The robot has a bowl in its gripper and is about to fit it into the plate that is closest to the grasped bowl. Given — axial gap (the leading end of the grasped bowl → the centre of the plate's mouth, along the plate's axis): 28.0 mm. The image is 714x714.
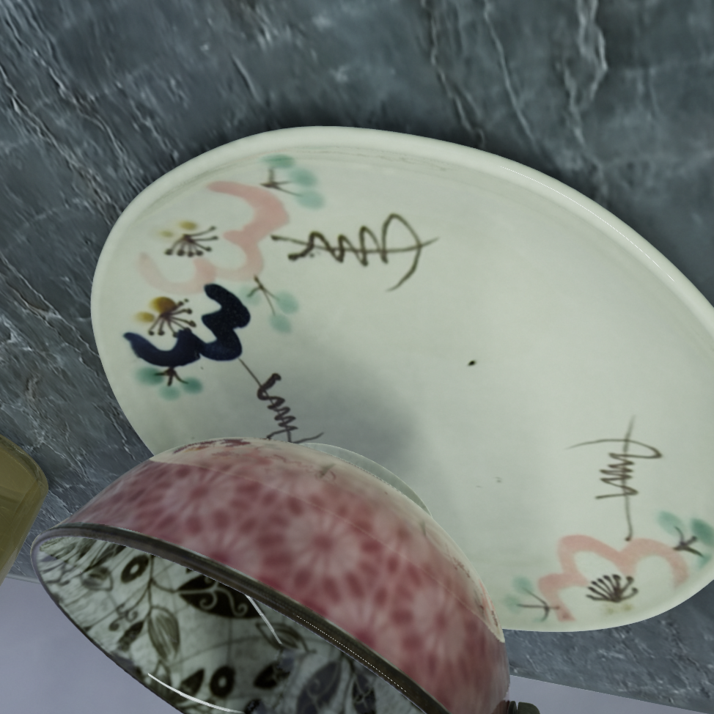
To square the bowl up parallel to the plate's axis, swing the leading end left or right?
left

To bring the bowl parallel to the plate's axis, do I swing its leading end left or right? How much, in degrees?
5° left

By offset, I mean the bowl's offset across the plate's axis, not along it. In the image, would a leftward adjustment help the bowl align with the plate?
No

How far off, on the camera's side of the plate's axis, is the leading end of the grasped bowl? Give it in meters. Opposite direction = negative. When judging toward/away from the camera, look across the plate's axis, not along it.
0.0084

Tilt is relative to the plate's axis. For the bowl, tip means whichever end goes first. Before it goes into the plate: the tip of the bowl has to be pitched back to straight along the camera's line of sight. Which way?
Away from the lens

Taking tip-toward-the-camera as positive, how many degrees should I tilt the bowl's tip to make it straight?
-4 degrees
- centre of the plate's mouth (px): (387, 443)
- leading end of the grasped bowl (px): (354, 500)
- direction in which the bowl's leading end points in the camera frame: [0.43, -0.69, 0.58]
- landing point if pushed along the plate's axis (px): (386, 423)
